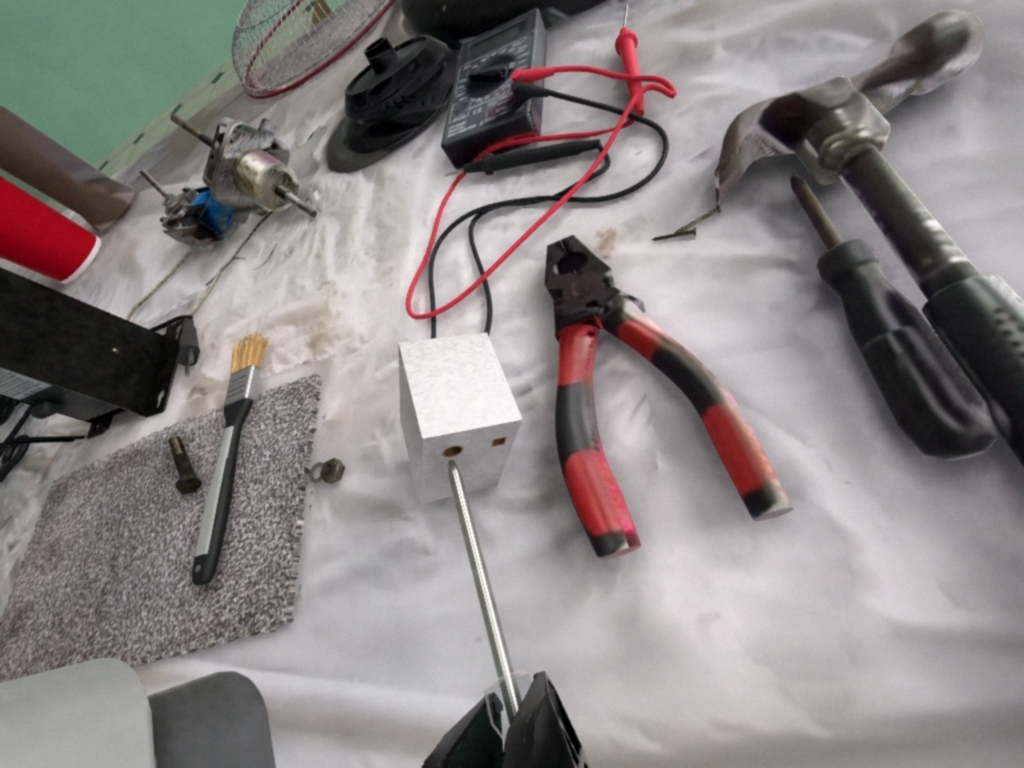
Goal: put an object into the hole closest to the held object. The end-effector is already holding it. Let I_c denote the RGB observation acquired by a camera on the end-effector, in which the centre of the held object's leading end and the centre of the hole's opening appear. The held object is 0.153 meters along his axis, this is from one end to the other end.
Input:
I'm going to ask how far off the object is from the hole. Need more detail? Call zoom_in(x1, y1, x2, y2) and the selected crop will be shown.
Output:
zoom_in(400, 410, 500, 510)
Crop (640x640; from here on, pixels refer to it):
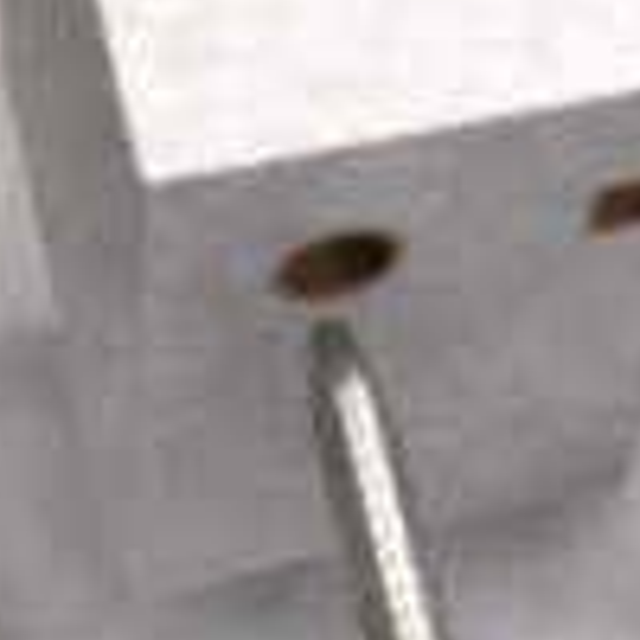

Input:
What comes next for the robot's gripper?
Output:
Swing the object's back end 5° away from the viewer, pivoting on its leading end. Move the object 1.7 mm to the right and 2.5 mm toward the viewer. Then push it straight in.
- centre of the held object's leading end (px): (327, 327)
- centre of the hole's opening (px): (338, 265)
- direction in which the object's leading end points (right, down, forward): [-0.30, -0.73, 0.61]
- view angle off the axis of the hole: 63°
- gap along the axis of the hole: 2.7 mm
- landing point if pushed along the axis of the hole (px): (317, 290)
